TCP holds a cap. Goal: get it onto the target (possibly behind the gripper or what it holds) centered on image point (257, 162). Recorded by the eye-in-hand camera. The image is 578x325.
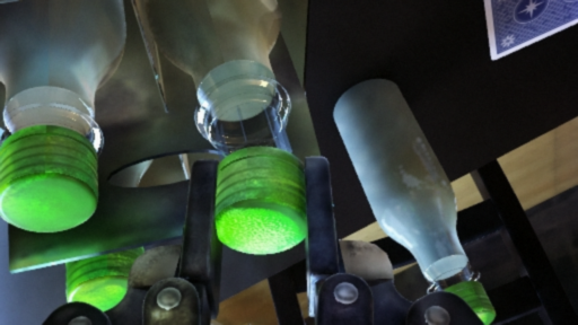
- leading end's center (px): [261, 177]
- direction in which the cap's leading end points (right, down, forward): [-0.03, -0.75, 0.66]
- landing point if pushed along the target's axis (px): [257, 163]

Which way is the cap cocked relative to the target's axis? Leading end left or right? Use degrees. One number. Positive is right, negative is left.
11.9

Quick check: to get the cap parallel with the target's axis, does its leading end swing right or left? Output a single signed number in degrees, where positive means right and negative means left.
-11.9

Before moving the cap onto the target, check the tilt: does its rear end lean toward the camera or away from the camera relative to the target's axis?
toward

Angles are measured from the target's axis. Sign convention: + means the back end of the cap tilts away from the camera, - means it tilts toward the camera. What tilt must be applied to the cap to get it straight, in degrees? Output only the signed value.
+1.9

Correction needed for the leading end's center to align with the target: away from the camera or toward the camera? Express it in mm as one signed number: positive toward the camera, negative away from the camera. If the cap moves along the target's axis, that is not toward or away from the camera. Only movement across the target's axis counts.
0.3

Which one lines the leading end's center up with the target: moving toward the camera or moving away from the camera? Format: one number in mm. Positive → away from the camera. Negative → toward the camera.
-0.3
